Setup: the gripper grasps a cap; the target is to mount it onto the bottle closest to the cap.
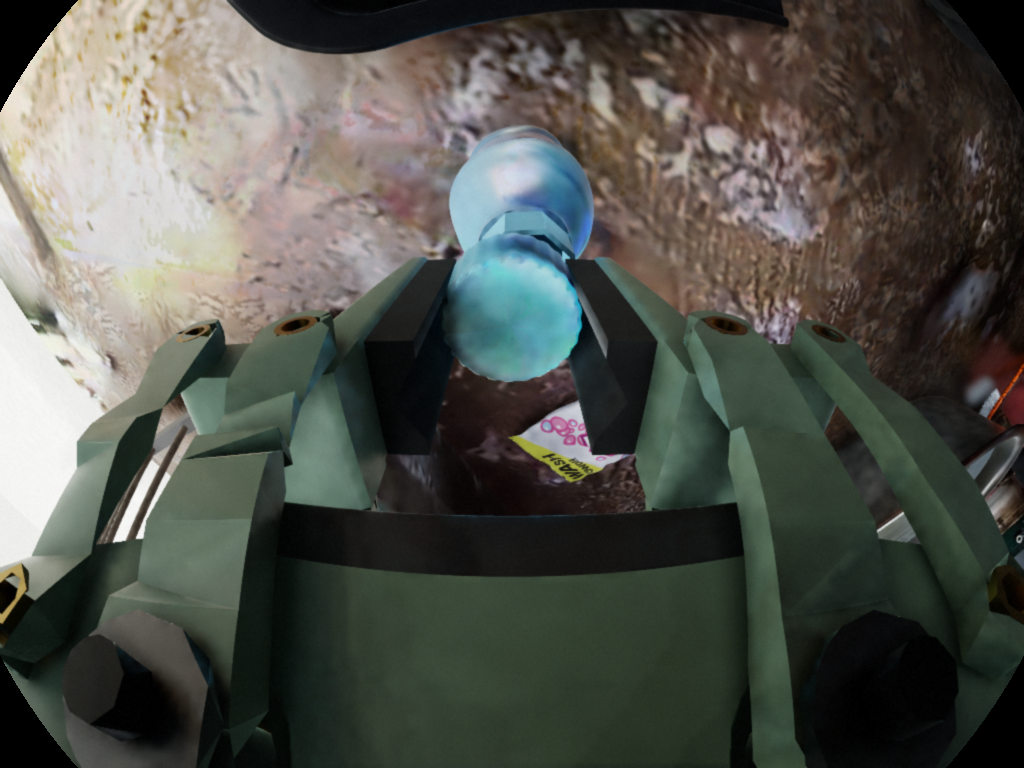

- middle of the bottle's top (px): [527, 274]
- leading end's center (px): [511, 291]
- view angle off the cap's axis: 22.7°
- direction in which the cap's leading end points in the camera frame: [0.00, -0.59, 0.81]
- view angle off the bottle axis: 25.8°
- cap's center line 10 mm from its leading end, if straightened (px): [511, 311]
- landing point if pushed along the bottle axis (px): [511, 285]

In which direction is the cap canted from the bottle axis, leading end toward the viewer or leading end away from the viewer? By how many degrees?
5.4° away

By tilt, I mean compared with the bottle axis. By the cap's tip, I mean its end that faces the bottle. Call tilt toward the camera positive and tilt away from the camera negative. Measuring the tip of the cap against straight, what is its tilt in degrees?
-5.4°

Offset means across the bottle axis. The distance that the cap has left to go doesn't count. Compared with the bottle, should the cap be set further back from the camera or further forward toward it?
Further forward

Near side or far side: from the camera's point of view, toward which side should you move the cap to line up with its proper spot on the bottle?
Near side
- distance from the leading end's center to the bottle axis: 5.3 mm
